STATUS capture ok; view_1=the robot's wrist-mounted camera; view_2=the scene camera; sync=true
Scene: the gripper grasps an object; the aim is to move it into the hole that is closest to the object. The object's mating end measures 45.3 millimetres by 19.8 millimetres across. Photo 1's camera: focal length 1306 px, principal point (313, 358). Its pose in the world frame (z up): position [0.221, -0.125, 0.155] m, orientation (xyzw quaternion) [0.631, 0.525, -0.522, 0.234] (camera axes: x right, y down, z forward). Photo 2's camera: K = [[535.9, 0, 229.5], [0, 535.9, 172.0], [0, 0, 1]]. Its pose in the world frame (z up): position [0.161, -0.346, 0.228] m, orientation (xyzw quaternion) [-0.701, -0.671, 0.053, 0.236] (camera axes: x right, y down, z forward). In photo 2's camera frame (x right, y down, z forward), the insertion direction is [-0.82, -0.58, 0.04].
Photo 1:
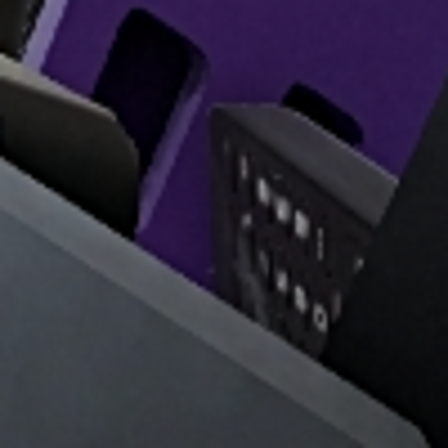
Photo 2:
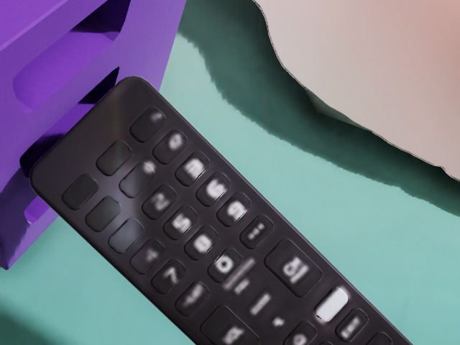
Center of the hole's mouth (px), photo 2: (72, 124)
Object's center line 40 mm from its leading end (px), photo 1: (326, 269)

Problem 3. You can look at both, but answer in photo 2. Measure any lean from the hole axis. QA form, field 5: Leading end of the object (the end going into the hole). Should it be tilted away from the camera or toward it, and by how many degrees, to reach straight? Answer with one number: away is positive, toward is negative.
8°

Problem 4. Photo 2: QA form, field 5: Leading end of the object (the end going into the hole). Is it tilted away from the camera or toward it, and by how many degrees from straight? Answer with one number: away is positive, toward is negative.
-8°

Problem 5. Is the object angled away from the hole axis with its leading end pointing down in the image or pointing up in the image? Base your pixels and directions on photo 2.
Up

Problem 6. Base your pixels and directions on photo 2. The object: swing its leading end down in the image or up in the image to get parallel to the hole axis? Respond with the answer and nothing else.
Down

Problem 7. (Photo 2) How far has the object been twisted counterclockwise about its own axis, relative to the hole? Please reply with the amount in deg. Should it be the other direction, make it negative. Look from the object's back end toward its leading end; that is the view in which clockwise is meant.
28
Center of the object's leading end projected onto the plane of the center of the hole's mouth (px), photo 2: (66, 113)
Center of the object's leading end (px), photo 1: (248, 199)
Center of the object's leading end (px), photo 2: (81, 124)
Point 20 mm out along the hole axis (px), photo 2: (122, 160)

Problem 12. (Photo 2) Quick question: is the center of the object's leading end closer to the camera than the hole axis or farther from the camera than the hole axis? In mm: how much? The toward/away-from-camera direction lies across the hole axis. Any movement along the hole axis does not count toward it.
Closer, 10 mm
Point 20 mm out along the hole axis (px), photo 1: (315, 217)
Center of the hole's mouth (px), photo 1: (290, 199)
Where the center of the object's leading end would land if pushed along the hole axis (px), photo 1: (242, 195)

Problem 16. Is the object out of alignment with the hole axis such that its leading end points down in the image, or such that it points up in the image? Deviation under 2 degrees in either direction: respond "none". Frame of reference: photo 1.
Up

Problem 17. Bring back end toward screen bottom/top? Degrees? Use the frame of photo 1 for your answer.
Toward screen top, 8°
